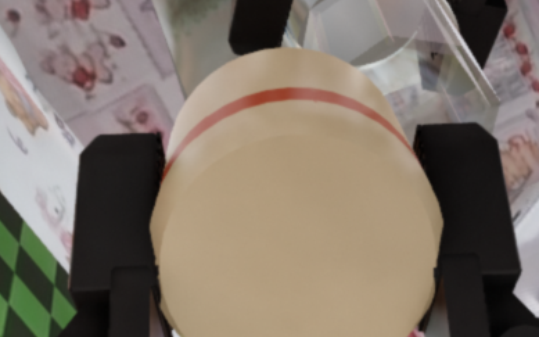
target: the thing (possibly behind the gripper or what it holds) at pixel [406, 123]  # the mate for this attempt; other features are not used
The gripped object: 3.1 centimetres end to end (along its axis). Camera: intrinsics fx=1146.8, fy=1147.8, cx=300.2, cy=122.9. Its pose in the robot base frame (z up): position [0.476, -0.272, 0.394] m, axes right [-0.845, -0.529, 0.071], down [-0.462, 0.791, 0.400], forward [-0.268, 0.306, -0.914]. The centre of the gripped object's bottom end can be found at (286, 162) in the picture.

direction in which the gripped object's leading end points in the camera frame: [-0.05, -0.30, 0.95]
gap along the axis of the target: 3.4 mm
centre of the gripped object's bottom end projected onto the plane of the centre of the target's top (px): (284, 150)
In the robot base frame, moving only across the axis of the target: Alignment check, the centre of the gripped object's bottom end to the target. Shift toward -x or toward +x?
-x
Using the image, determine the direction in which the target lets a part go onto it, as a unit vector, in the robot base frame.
[0.00, 0.00, -1.00]
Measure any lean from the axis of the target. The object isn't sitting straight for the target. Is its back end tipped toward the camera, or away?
Toward
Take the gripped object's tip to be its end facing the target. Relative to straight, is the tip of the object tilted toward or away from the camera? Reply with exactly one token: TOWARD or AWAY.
AWAY
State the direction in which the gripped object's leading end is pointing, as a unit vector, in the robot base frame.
[-0.07, 0.08, -0.99]
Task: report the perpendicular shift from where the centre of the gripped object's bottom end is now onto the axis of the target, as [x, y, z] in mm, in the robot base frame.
[-11.6, -11.2, 0.0]
